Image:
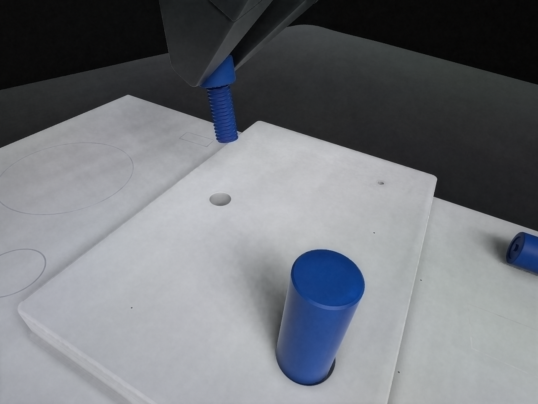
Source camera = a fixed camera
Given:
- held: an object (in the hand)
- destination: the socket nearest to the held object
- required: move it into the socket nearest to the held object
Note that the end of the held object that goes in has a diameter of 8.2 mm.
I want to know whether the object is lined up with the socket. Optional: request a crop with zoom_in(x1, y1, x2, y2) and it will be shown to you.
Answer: zoom_in(120, 50, 350, 280)
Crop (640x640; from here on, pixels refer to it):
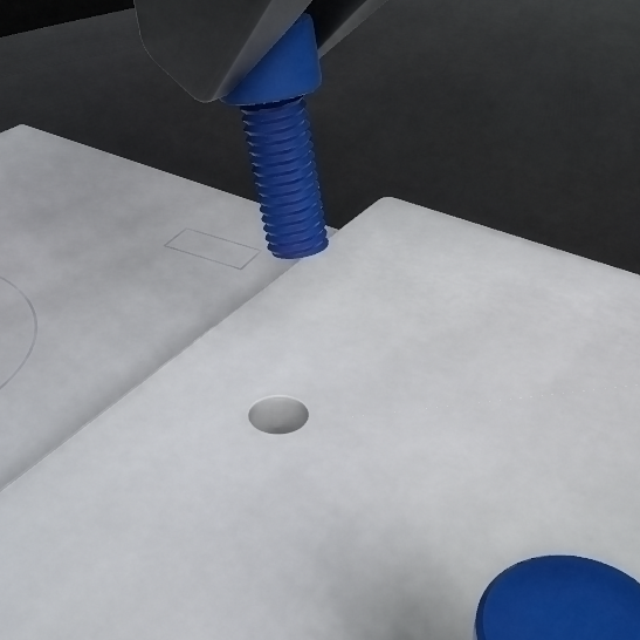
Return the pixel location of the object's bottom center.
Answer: (298, 247)
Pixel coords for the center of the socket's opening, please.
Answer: (278, 414)
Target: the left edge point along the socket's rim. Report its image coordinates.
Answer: (248, 414)
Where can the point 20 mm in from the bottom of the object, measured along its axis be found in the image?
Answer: (269, 94)
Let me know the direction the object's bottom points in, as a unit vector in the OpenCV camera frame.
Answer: [0.11, 0.84, 0.54]
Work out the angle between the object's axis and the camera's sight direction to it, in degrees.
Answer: 69 degrees
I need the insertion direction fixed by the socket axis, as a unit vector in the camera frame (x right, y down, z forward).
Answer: [-0.08, 0.76, 0.64]
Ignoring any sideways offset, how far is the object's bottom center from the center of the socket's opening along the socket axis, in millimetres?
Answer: 29.4 mm
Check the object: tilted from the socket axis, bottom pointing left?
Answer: No
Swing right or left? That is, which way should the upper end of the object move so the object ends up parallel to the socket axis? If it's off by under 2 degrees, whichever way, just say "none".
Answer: Right
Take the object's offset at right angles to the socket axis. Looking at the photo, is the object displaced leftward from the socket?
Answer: No
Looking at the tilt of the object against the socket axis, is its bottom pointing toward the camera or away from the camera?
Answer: Toward
